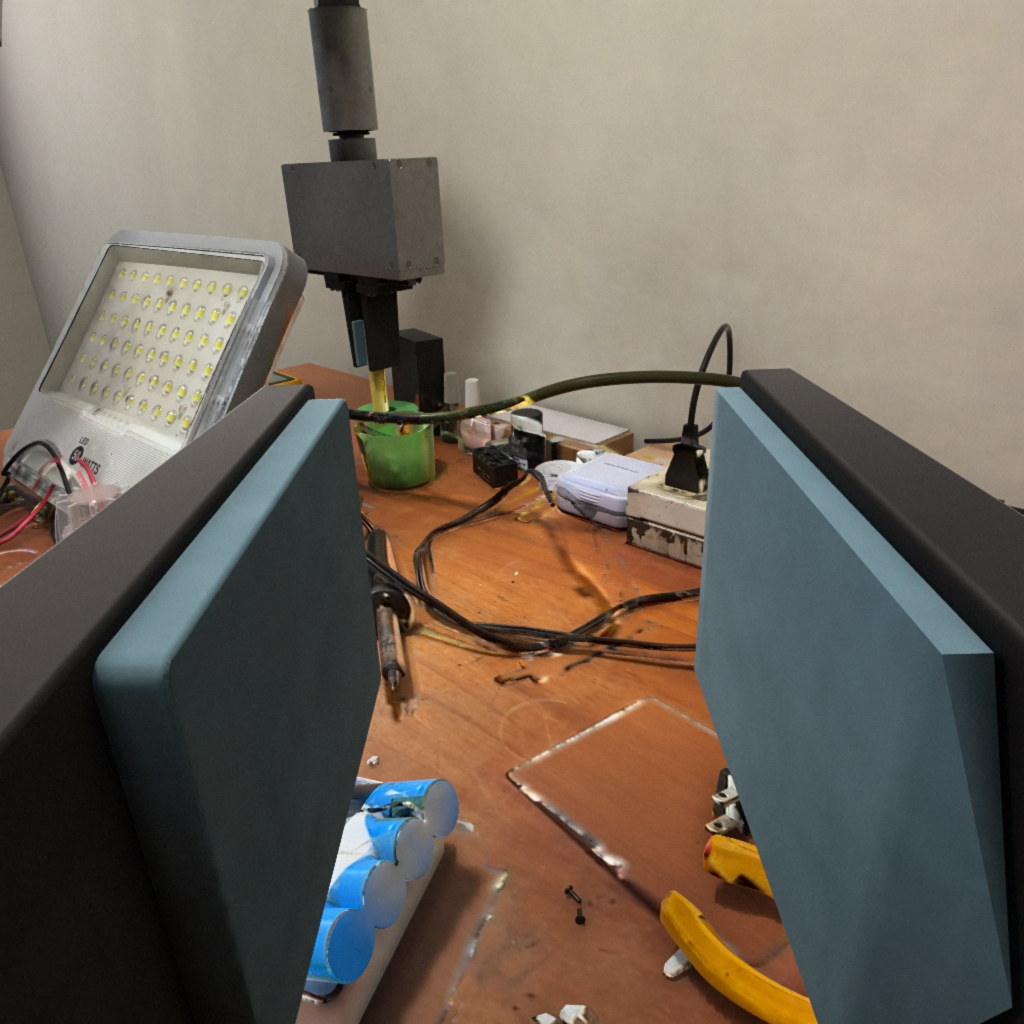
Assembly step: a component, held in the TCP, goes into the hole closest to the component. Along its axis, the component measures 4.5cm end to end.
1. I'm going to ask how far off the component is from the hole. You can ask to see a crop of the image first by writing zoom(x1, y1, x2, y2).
zoom(320, 340, 420, 440)
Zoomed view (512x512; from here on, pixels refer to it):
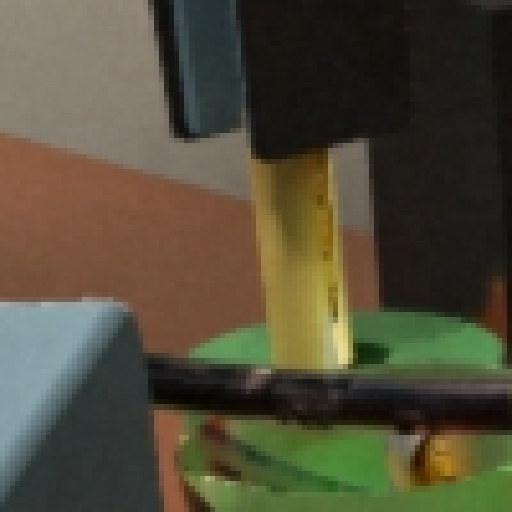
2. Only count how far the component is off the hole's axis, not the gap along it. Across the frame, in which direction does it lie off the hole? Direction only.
left
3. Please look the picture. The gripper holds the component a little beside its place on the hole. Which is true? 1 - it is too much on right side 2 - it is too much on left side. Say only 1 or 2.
2
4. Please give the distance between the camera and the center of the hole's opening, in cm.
72.1 cm
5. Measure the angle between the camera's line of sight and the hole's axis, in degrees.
73 degrees
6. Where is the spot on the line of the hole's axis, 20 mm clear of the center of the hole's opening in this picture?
(331, 244)
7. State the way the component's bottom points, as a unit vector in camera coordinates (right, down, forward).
[0.04, 0.91, 0.41]
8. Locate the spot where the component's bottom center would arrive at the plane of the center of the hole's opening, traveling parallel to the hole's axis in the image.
(313, 369)
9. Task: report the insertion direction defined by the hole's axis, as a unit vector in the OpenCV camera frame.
[0.03, 0.91, 0.41]
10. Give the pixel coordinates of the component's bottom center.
(312, 362)
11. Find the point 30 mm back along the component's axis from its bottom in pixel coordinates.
(293, 191)
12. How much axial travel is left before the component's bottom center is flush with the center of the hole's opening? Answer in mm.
1.3 mm
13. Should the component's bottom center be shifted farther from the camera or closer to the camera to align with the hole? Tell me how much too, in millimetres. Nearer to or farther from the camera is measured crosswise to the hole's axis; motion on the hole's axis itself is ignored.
Hard to tell from this view: probably between 4.0 mm closer and 10.0 mm farther. A closer look or another angle would help.
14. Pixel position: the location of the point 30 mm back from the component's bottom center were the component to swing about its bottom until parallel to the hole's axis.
(296, 191)
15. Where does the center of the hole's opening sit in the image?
(342, 356)
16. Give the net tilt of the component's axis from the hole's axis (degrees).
1 degree
